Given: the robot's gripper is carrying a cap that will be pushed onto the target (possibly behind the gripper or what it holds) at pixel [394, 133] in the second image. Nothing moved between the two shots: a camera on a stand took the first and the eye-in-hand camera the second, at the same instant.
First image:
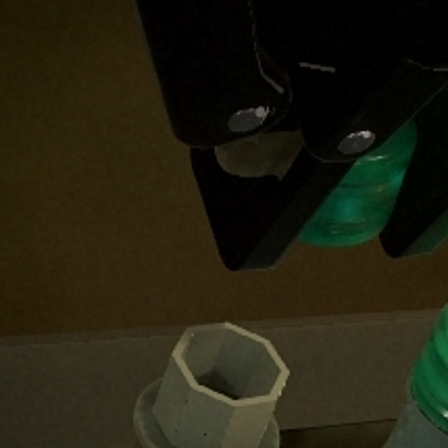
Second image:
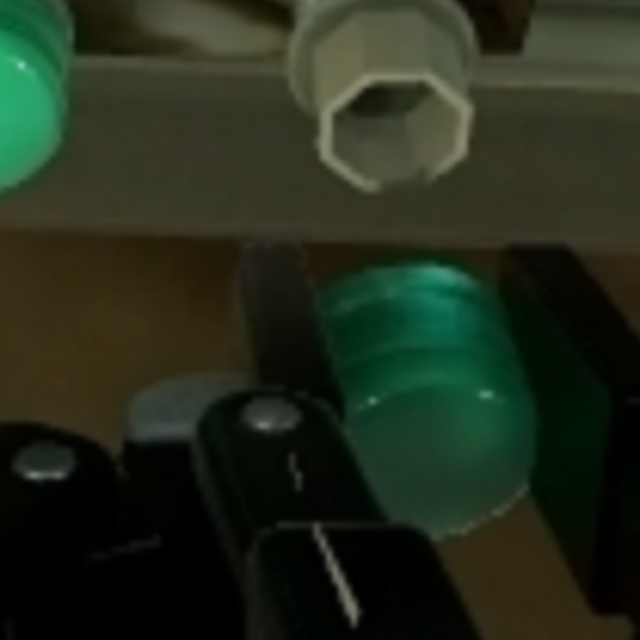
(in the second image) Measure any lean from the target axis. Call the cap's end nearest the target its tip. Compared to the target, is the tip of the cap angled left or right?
Left.
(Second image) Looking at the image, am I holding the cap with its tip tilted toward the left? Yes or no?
Yes
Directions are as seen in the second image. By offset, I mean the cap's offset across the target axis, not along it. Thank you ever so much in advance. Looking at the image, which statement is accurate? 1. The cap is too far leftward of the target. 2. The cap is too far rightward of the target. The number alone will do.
1
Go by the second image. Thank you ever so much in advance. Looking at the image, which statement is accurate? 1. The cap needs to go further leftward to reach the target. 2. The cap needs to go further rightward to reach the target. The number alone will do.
2
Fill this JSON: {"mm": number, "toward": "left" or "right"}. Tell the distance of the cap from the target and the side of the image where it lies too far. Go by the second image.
{"mm": 4.0, "toward": "left"}
